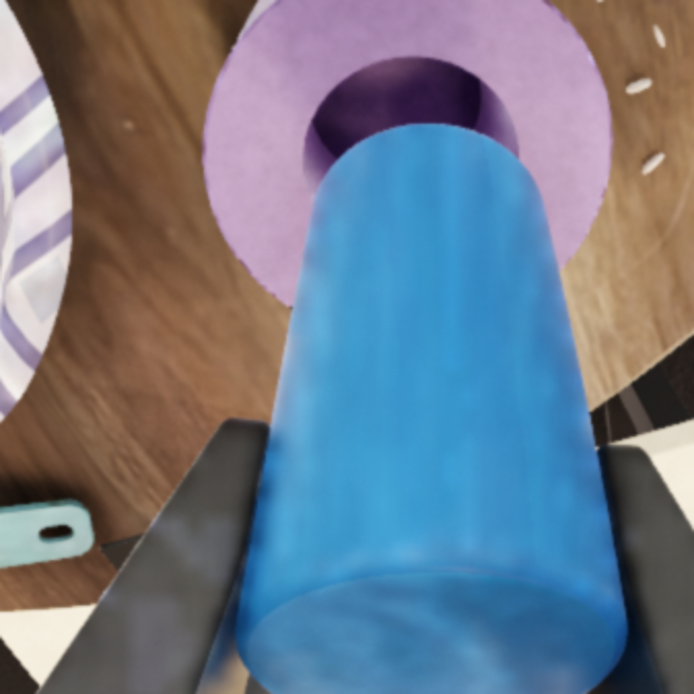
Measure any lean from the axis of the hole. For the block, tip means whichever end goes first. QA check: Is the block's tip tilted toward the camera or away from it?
The tip is tilted 8° toward the camera.
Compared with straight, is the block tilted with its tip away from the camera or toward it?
It's tilted with its tip toward the camera.
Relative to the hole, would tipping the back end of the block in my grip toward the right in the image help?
Yes
